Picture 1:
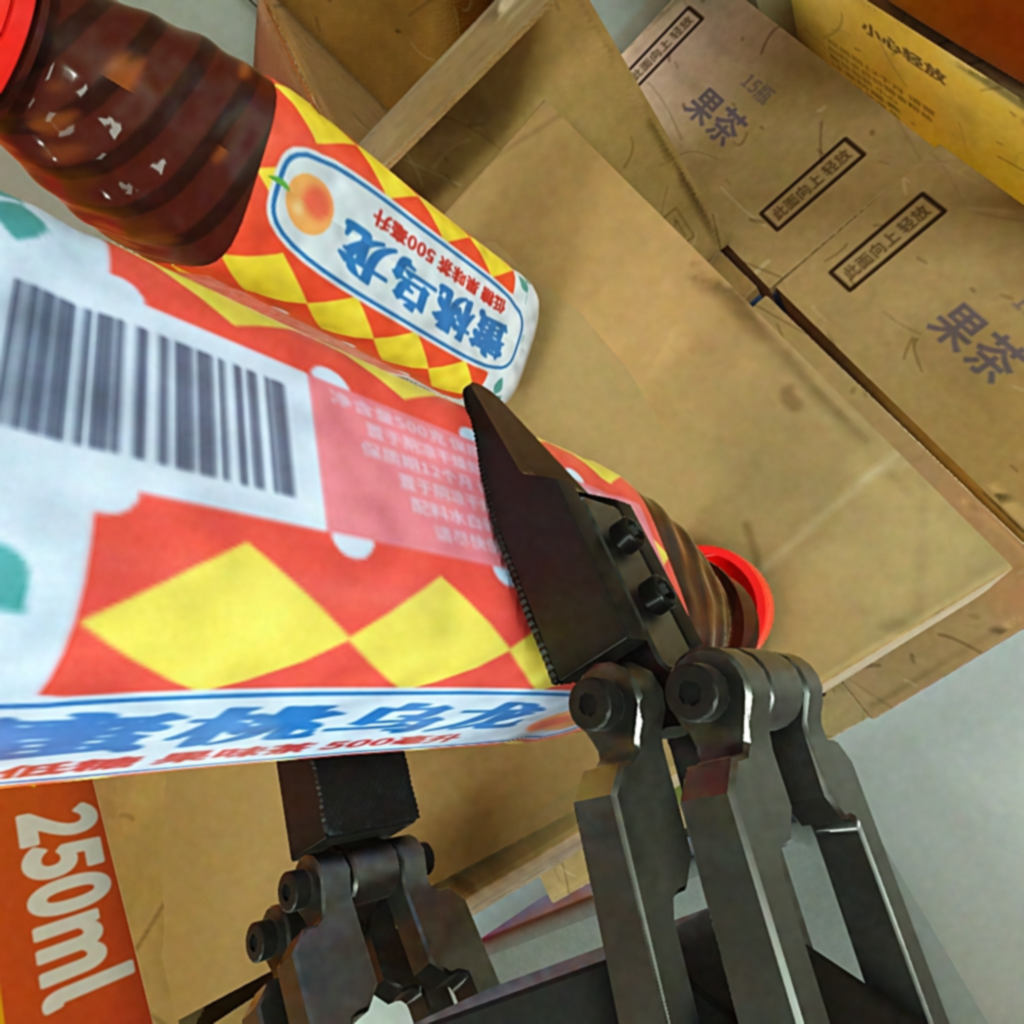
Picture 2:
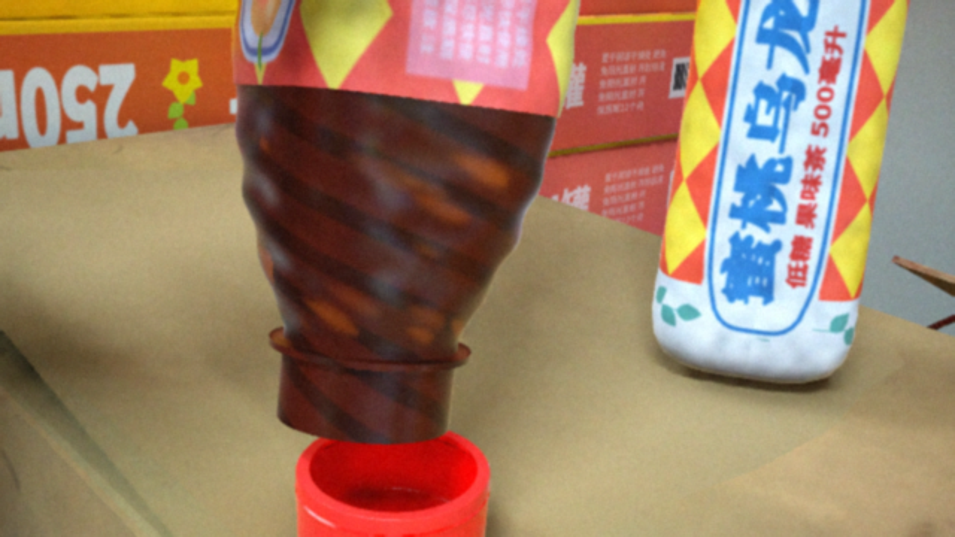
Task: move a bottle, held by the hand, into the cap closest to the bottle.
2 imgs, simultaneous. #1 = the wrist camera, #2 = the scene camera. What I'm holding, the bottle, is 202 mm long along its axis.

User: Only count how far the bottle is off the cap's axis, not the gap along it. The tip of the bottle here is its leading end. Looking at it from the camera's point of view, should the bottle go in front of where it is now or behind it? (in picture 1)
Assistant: behind
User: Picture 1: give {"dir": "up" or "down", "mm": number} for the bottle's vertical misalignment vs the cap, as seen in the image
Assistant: {"dir": "down", "mm": 6}
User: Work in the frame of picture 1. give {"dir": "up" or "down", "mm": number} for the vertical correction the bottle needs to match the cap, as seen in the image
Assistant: {"dir": "up", "mm": 6}
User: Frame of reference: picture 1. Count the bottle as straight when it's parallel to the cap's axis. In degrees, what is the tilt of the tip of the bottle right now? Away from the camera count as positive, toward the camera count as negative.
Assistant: -13°
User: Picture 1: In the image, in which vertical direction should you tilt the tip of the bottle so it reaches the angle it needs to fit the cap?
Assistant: Up
